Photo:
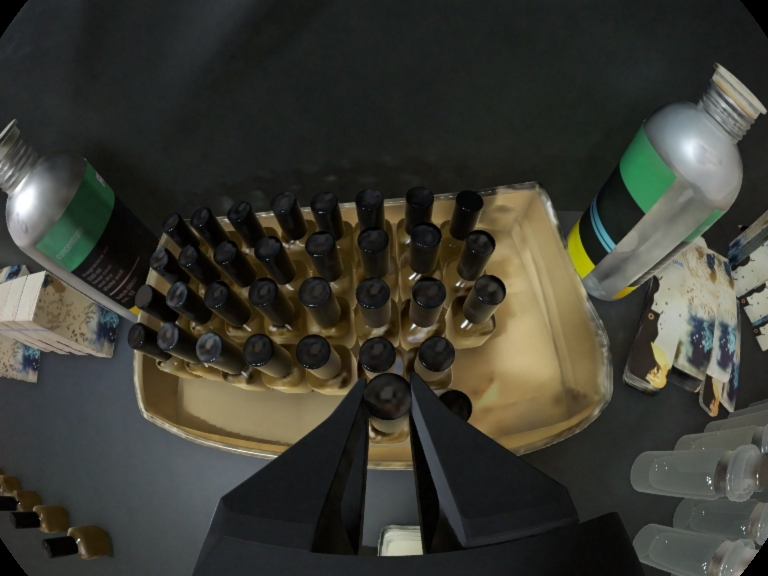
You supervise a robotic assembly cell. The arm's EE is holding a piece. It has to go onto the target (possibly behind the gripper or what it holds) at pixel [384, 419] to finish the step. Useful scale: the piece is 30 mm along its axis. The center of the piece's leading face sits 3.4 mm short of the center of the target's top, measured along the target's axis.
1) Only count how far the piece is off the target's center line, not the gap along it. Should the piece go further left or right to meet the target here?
left

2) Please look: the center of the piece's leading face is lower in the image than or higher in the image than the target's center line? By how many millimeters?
2.1 mm higher

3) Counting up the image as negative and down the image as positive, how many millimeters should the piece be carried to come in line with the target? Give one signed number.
+2.1 mm

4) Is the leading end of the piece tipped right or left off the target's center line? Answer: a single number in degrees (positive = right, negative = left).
-1

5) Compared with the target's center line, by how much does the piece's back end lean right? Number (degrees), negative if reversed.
+1

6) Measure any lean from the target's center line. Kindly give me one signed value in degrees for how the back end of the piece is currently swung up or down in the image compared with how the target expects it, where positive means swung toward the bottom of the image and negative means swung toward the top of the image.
-10°

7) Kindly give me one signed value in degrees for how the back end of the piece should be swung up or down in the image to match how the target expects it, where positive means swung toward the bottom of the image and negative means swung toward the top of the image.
+10°

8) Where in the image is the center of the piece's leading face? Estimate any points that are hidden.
(389, 414)

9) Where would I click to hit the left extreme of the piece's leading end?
(369, 413)

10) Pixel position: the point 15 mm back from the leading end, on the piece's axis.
(388, 405)

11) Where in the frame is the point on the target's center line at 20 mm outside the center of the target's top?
(382, 418)

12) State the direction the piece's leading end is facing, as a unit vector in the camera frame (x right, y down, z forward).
[0.02, 0.56, 0.83]

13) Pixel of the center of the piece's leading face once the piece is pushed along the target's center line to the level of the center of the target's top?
(389, 414)
